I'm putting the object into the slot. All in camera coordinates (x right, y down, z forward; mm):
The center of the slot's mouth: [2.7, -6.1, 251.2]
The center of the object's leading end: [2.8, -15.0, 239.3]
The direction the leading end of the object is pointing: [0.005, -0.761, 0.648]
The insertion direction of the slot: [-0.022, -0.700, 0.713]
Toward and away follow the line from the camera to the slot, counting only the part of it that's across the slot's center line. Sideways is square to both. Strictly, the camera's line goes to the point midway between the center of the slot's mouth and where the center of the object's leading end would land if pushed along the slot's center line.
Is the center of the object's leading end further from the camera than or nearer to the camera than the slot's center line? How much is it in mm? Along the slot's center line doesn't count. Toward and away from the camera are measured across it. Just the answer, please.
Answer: Nearer, 14.7 mm
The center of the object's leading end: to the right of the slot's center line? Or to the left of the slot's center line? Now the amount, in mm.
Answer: Right, 0.7 mm
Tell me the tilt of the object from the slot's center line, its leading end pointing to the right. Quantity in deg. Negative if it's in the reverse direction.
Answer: 2
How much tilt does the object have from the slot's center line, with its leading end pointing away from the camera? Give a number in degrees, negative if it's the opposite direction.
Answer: -5
